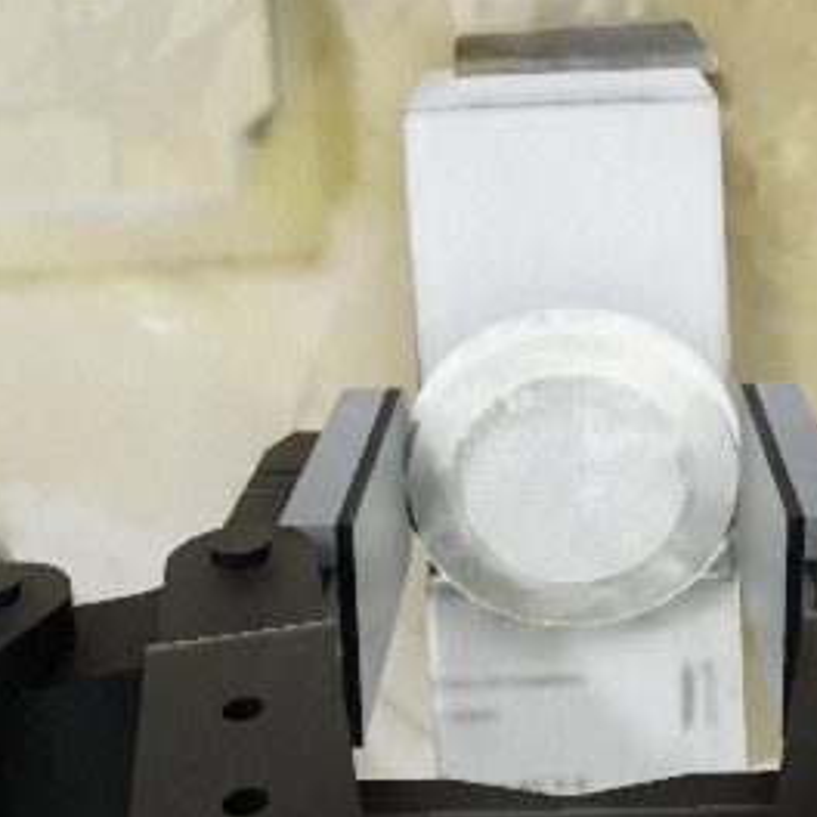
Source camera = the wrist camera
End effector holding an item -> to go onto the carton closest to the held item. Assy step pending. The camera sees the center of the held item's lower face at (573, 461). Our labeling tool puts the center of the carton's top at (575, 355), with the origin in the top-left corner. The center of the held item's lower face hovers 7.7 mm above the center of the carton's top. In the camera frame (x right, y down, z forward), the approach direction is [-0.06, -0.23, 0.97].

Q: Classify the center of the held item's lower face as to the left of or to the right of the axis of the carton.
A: left
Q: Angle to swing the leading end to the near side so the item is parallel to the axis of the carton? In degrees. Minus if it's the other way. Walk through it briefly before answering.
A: Leading end at (573, 461)
10 mm back along its center line: (573, 507)
If it were straight, that would be at (576, 500)
The difference has a component of 6.7 px to the far side
At about 8.44 px/mm, that's 6.7 / 8.44 = 0.8 mm
Its rear end leans asin(0.8 / 10) = 5° that way, so its leading end points to the near side
So: -5
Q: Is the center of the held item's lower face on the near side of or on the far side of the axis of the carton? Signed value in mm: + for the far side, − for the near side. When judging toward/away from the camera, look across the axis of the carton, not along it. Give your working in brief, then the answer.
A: Leading end at (573, 461), carton at (575, 355)
Gap along the axis ≈ 7.7 mm
Pushed straight on, it lands at (572, 433)
Its miss has a component of 77.4 px to the far side
Scale that way ≈ 7.79 px/mm
Offset = 77.4 / 7.79 = 9.9 mm
So: 9.9
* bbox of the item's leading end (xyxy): [403, 305, 741, 605]
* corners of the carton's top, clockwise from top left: (394, 107), (733, 93), (739, 576), (429, 594)
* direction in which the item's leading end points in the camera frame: [-0.03, -0.31, 0.95]
